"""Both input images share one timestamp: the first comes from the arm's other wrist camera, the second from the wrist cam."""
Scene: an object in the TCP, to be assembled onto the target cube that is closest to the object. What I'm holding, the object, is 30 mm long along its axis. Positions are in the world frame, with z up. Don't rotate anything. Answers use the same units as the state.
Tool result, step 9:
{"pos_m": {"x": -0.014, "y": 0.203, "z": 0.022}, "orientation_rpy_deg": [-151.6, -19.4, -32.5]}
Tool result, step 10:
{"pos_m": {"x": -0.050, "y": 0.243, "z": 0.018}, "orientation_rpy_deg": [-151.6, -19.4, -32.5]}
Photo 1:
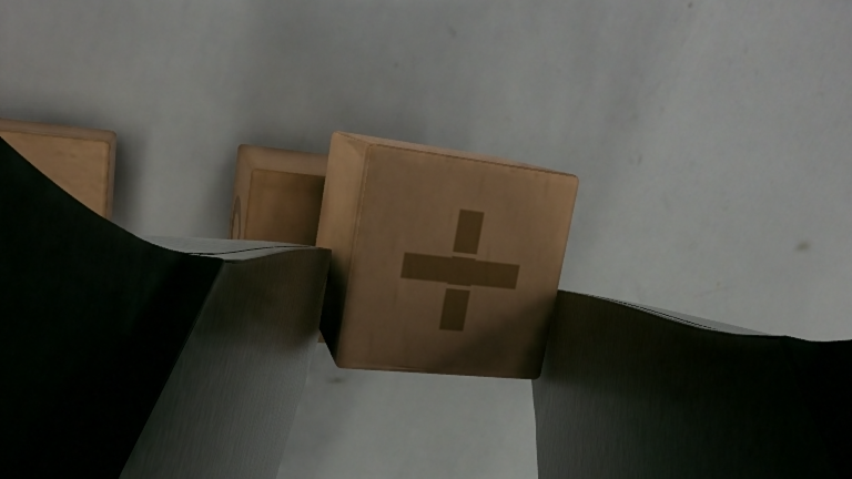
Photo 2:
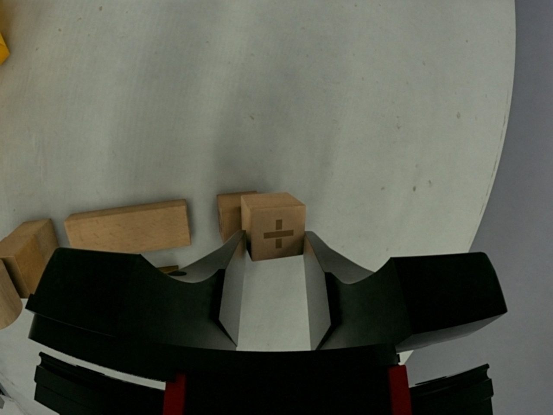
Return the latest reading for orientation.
[-151.6, -19.4, -32.5]
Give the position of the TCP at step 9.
{"x": -0.014, "y": 0.203, "z": 0.022}
